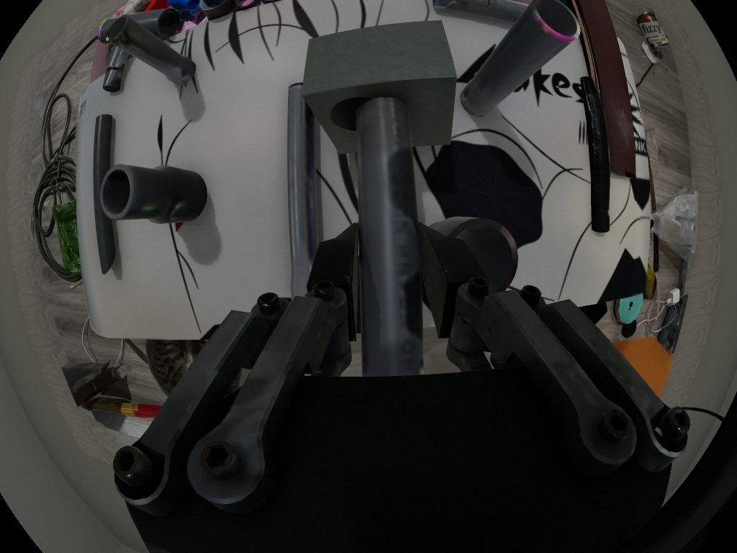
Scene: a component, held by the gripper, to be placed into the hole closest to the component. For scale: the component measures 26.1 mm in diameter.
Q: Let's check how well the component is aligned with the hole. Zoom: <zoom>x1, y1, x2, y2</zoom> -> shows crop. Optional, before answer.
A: <zoom>230, 80, 490, 340</zoom>
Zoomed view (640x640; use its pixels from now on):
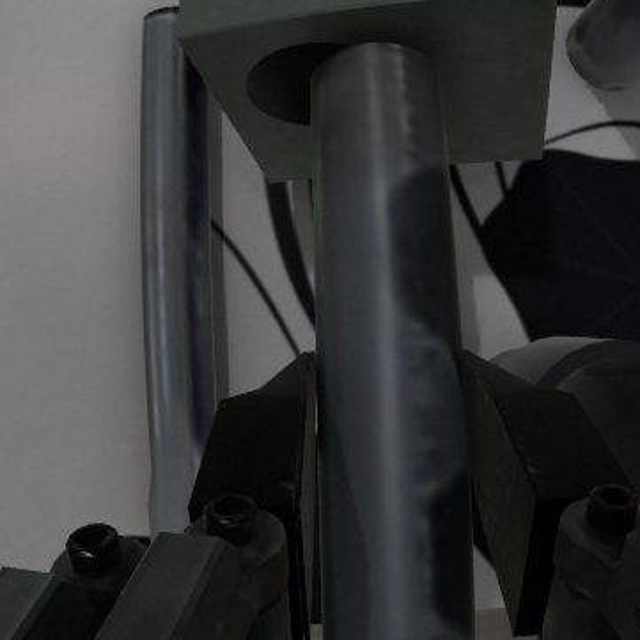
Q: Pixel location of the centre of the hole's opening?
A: (319, 87)
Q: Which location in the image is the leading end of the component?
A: (375, 82)
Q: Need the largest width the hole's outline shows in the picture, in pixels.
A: 147 px
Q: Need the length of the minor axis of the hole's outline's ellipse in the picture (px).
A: 83 px
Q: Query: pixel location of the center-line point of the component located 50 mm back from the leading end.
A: (387, 305)
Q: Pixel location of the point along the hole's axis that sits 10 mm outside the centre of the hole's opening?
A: (319, 124)
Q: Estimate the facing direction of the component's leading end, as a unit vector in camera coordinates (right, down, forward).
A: [-0.03, -0.99, 0.11]
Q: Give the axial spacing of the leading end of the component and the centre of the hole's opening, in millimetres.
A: 3 mm
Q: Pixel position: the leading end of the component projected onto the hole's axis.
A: (319, 96)
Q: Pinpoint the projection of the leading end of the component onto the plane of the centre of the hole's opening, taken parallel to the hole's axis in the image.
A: (374, 72)
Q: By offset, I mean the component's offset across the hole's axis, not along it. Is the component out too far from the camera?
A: No
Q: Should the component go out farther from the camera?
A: Yes
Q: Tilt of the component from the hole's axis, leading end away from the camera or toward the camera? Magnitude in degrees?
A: away, 1.3°
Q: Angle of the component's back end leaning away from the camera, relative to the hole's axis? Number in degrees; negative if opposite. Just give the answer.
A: -1.3
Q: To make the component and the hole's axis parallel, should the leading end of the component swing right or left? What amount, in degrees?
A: right, 0.3°
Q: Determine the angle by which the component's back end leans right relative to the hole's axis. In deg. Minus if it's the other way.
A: 0.3
